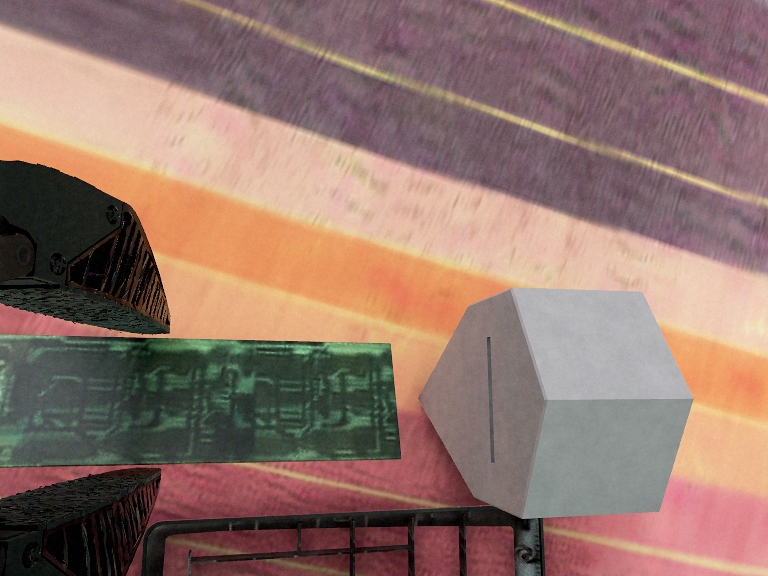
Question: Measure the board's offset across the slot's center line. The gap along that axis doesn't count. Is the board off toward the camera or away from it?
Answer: away
